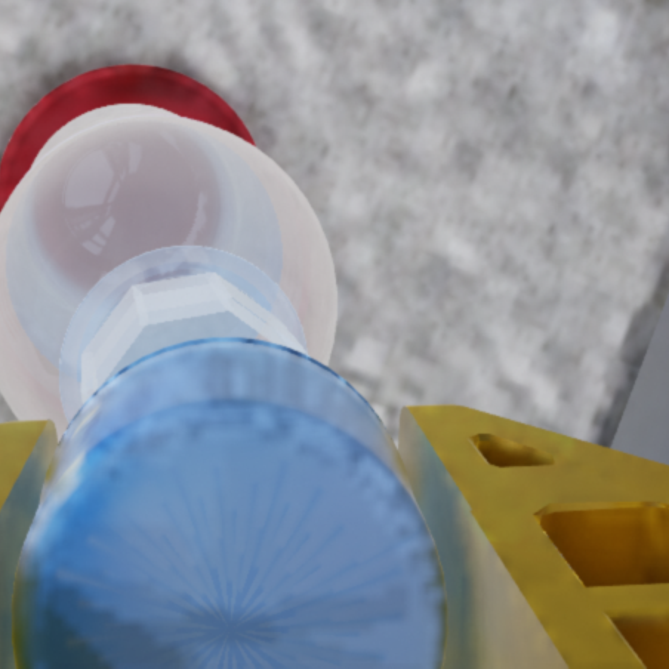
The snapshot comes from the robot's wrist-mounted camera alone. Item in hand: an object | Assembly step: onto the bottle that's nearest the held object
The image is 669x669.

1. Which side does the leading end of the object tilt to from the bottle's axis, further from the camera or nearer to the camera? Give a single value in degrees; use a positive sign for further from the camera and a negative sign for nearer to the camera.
3
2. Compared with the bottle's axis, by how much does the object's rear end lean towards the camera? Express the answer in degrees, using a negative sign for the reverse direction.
3
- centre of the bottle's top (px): [201, 419]
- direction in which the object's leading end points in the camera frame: [0.00, 0.01, 1.00]
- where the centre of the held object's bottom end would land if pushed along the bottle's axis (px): [200, 436]
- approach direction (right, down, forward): [-0.12, -0.01, 0.99]
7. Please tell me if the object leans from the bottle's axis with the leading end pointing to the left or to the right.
right
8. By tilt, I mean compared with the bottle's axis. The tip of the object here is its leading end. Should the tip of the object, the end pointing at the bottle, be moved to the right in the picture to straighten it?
No
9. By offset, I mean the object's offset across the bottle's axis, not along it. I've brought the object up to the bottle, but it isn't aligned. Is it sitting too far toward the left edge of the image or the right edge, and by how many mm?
The left edge, 0.7 mm
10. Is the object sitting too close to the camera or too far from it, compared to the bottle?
Too far
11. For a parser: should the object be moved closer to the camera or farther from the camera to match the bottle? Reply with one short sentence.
It should be moved closer to the camera.
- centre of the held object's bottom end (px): [226, 516]
